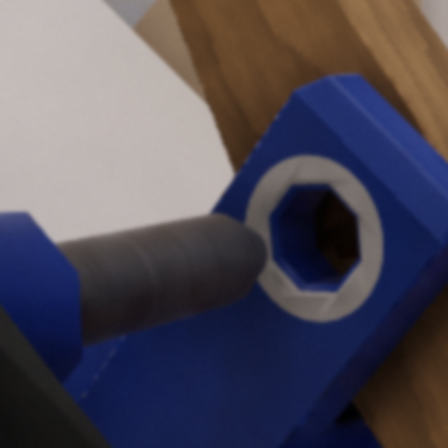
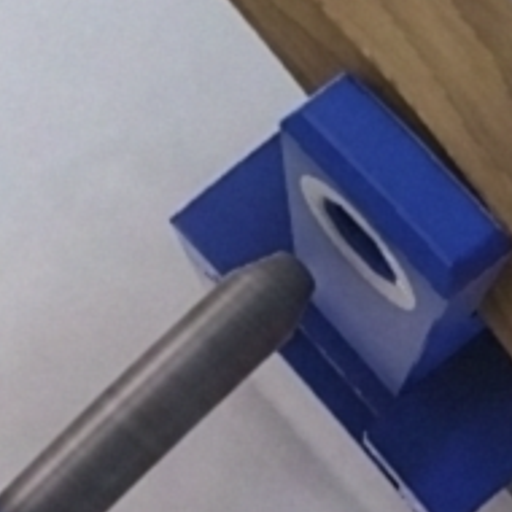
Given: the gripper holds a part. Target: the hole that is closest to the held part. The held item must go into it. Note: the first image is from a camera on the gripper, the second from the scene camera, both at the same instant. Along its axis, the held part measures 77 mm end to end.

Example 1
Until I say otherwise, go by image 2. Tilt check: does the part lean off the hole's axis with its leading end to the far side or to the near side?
far side

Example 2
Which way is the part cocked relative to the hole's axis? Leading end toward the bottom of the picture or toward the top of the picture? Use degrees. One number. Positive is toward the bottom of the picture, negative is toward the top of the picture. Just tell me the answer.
-3

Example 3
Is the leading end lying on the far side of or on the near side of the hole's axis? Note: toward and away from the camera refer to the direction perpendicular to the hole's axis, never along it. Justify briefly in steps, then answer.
Image 2: leading end at (299, 268), hole at (358, 242)
Image 1: leading end at (246, 252), hole at (312, 238)
Let g be the gap along the axis, d the offset away from image 2's camera, and s the offset downward in image 2
s ≈ -1.4 mm
In image 2 it looks 5.6 mm out along the axis: 0.98 g + 0.21 d = 5.6
In image 1 it looks 6.0 mm out along the axis: 0.59 g + 0.75 d - 0.29 s = 6.0
Solving: g = 5.0 mm, d = 3.6 mm
Answer: far side

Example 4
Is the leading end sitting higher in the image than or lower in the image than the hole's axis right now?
higher
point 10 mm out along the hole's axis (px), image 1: (244, 254)
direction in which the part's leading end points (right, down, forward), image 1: [0.54, -0.03, 0.84]
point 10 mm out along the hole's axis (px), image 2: (271, 313)
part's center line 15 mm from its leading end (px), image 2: (179, 379)
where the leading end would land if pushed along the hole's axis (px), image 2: (341, 235)
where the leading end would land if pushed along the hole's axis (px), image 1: (279, 244)
